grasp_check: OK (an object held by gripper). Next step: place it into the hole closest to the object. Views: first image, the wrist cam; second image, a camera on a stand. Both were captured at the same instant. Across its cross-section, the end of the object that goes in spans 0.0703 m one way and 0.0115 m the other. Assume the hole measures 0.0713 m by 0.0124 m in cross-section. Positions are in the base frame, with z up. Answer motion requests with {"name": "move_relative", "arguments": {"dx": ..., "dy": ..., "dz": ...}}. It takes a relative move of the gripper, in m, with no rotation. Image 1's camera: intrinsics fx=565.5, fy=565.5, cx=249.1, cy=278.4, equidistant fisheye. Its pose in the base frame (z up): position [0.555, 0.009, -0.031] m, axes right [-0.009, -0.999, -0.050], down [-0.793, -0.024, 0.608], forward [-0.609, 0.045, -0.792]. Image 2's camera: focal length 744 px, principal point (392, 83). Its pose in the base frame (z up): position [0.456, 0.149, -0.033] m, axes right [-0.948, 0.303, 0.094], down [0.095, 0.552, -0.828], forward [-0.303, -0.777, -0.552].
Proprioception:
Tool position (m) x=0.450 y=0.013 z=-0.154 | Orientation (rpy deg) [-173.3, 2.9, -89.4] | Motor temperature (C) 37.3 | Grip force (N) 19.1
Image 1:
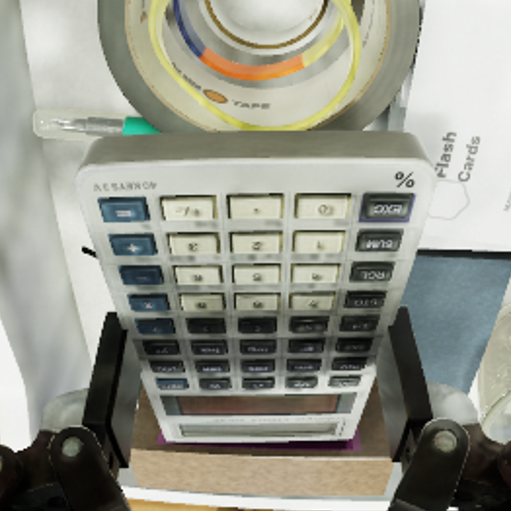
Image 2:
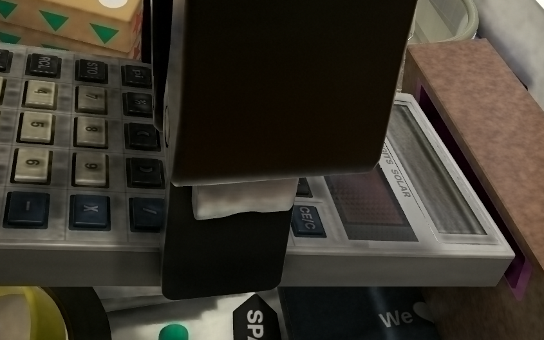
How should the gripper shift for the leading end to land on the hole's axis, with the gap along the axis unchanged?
{"name": "move_relative", "arguments": {"dx": 0.000, "dy": 0.000, "dz": 0.000}}
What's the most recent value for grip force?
19.1 N
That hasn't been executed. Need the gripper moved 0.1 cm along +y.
{"name": "move_relative", "arguments": {"dx": 0.000, "dy": 0.001, "dz": 0.000}}
